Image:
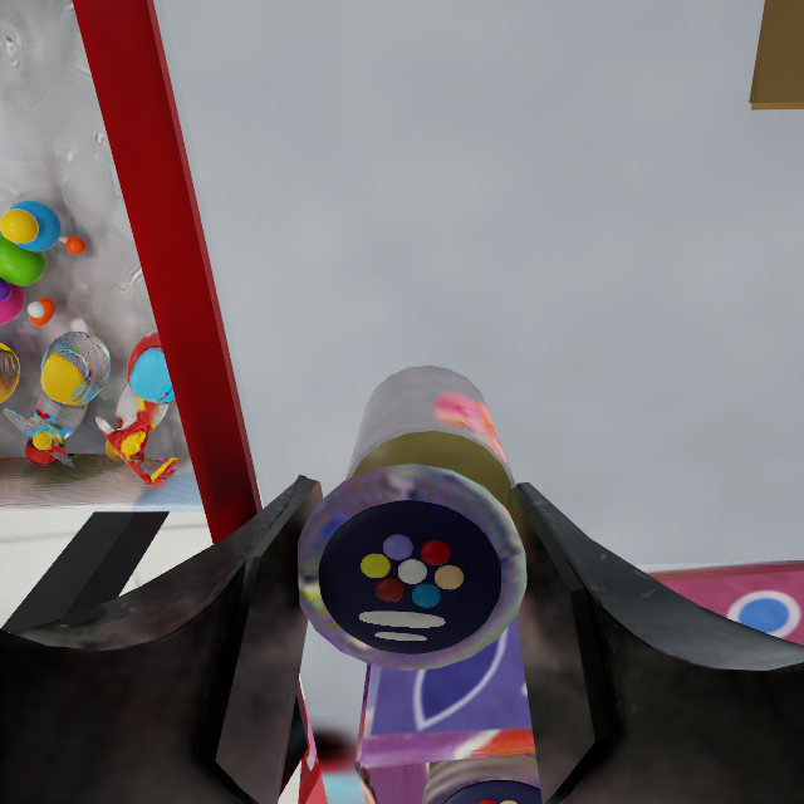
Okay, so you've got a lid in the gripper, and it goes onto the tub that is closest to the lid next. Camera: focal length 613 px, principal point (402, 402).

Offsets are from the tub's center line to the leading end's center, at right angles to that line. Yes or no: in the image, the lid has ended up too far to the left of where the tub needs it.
Yes

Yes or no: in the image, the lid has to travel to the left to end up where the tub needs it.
No

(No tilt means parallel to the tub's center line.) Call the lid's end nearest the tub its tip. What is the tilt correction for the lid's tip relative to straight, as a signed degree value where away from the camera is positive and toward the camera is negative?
-4°

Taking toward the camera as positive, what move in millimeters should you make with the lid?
-2.1 mm

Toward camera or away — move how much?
2.1 mm away from the camera.

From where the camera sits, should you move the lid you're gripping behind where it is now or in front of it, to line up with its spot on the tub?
Behind
